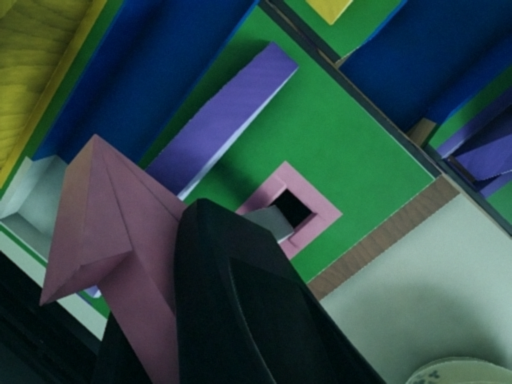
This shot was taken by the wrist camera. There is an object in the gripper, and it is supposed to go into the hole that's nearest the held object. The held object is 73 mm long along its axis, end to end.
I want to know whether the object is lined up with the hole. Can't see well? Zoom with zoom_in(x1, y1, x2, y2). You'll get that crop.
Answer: zoom_in(210, 170, 330, 290)
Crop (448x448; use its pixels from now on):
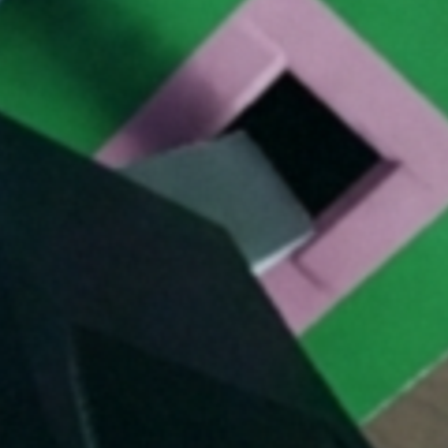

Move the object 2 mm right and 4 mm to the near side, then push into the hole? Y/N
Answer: No. Swing the object's rear end 15° right and 11° to the far side, pivoting on its leading end. Roll it 5° counterclockwise, as seen from its rear end. Then make that move, and push it straight in.
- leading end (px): (250, 208)
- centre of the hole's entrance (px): (288, 161)
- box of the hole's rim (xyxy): [184, 60, 394, 256]
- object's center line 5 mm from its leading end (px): (229, 217)
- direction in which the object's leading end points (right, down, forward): [0.39, -0.06, 0.92]
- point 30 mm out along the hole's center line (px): (234, 343)
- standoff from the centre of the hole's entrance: 2 mm
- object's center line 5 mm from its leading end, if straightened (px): (241, 233)
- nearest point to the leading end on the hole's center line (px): (285, 168)
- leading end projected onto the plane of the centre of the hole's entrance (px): (253, 199)
